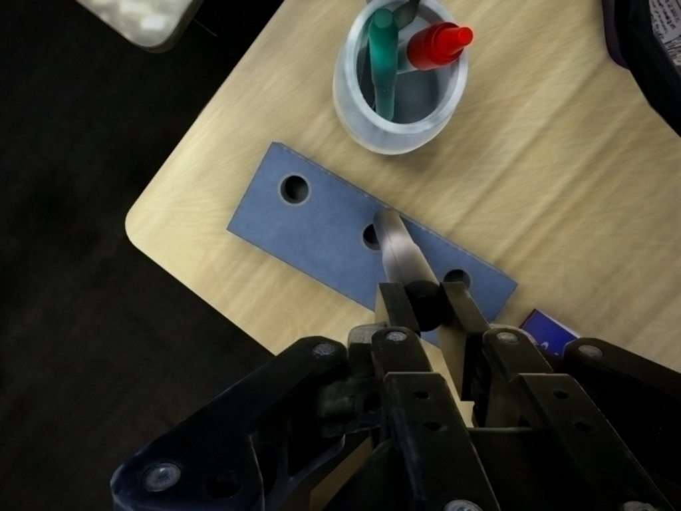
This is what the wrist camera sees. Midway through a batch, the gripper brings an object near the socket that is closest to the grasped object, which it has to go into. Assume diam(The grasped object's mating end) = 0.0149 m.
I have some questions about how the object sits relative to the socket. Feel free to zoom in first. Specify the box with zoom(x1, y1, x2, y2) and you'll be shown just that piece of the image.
zoom(330, 180, 440, 290)
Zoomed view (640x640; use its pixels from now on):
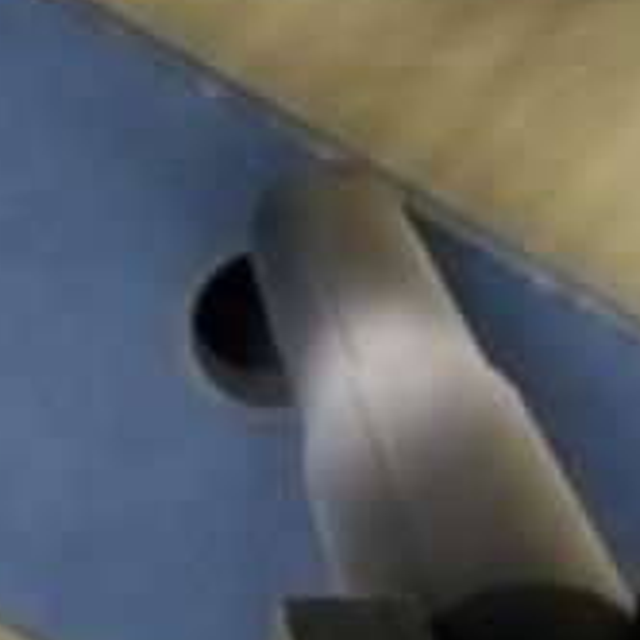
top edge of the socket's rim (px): (272, 248)
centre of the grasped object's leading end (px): (327, 237)
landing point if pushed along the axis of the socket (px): (323, 228)
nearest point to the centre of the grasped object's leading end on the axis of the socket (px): (274, 339)
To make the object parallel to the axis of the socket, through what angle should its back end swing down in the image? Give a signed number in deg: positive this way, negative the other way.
-7
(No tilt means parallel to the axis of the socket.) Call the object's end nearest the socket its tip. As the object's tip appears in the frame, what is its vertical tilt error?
Tip tilted up
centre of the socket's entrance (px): (271, 328)
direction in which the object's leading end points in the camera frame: [-0.02, -0.31, 0.95]
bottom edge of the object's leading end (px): (324, 314)
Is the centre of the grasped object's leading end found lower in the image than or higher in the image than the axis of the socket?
higher
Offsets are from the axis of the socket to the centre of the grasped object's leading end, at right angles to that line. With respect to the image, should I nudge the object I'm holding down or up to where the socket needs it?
down
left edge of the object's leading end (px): (247, 237)
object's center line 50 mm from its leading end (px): (394, 398)
